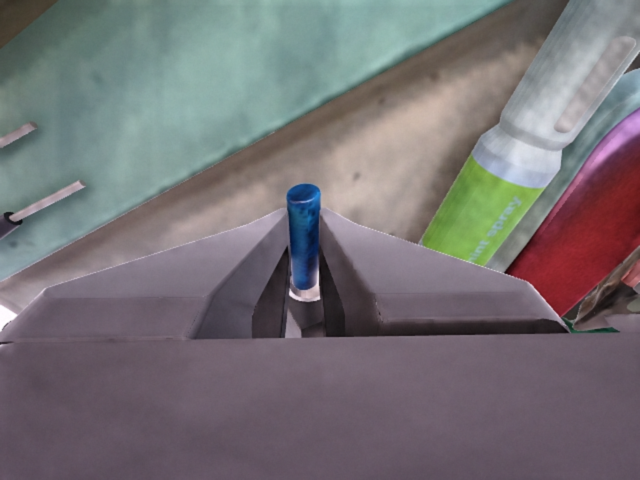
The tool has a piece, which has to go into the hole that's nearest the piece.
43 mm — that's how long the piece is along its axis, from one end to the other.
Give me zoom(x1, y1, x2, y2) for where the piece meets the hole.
zoom(220, 170, 370, 320)
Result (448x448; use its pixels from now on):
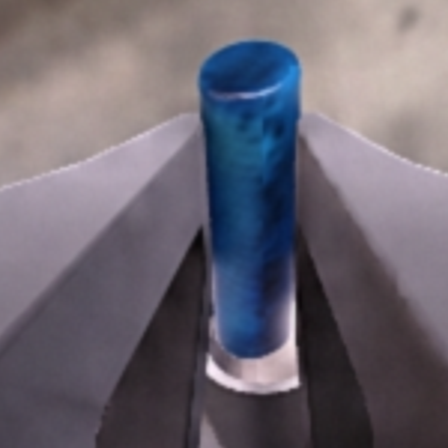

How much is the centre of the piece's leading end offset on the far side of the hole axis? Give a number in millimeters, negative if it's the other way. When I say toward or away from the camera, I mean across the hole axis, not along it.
-0.5

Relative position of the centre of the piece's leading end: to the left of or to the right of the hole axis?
left

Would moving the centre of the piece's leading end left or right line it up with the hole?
right

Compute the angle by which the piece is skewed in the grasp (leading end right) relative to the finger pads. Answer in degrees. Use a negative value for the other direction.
0

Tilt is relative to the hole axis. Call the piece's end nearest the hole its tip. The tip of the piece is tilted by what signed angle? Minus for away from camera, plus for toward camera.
-10°

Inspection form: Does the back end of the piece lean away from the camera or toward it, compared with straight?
The back end leans 10° toward the camera.
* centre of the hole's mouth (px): (268,340)
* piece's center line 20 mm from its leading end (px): (251,226)
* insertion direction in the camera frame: [0.00, 0.82, 0.58]
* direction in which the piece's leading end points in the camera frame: [-0.01, 0.71, 0.70]
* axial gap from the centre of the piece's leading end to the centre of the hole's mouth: 2.0 mm
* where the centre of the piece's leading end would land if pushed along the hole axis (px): (255,343)
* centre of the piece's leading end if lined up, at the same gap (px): (268,329)
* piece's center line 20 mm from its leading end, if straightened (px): (251,208)
